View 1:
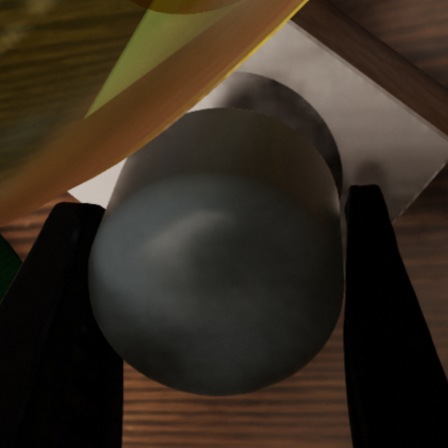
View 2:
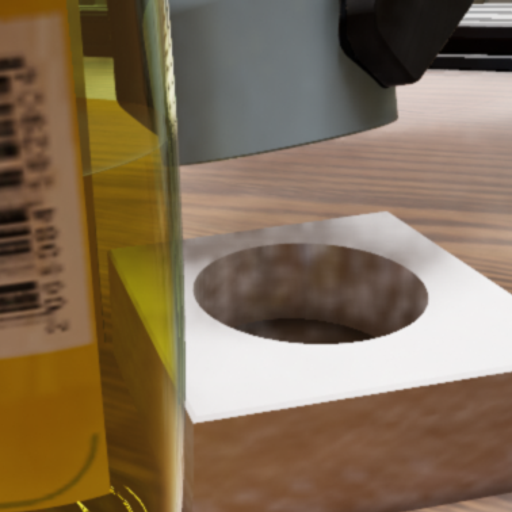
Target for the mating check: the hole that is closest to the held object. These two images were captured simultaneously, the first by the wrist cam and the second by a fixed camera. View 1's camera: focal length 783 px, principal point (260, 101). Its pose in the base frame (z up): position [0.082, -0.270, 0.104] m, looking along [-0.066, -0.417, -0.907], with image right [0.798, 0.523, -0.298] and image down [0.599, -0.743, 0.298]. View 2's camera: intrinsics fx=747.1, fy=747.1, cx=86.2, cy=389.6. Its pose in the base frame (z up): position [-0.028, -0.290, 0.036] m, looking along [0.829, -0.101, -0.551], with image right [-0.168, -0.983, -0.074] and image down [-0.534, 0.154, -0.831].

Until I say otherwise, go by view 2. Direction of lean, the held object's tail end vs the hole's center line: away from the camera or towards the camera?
away
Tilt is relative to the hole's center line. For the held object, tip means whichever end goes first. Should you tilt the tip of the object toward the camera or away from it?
away
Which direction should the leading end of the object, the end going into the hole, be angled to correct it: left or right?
left
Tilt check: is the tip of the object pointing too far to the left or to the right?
right
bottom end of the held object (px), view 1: (226, 210)
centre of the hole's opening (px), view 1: (242, 169)
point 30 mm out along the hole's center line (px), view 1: (177, 245)
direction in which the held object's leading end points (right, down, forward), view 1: [0.04, -0.38, 0.93]
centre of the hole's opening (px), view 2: (306, 287)
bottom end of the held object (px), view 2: (275, 142)
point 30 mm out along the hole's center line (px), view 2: (325, 96)
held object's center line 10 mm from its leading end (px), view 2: (267, 71)
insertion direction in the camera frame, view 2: [0.07, 0.83, 0.55]
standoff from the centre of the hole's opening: 23.6 mm
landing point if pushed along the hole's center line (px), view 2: (266, 286)
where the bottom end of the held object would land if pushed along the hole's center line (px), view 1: (271, 154)
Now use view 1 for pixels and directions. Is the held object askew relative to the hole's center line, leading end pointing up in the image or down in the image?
up
